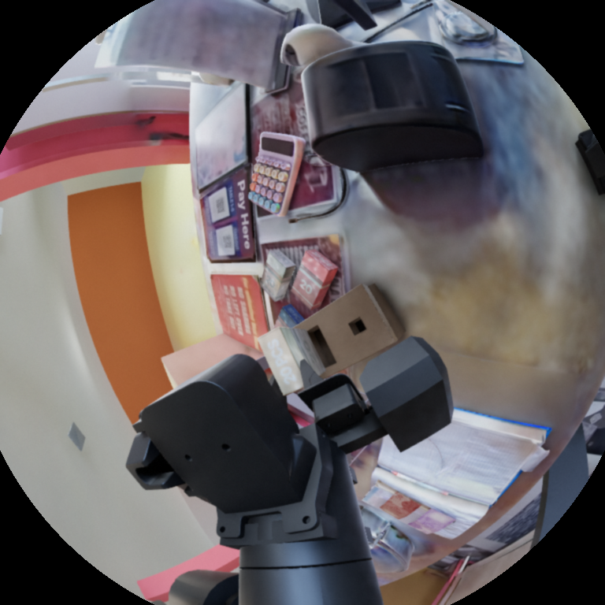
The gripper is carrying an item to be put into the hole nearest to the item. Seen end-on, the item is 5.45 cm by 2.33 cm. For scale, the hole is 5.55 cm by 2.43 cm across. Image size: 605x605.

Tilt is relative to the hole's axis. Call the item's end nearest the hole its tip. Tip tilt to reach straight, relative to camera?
13.9° toward the camera.

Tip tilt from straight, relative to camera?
13.9° away from the camera.

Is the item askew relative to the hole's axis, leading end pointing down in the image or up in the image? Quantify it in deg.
0.2° down

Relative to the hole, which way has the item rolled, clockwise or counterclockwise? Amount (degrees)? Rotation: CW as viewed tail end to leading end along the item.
1.0° clockwise

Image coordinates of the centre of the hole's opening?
(319, 347)

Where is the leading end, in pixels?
(307, 354)

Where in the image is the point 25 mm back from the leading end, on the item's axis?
(301, 355)

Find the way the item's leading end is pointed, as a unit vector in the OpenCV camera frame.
[0.28, 0.14, 0.95]

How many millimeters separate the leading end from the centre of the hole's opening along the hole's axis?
Unclear at this size: roughly 28 to 60 mm. A closer look would help.

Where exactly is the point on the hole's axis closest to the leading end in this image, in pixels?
(306, 351)

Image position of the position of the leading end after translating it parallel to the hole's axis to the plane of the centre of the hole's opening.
(320, 350)
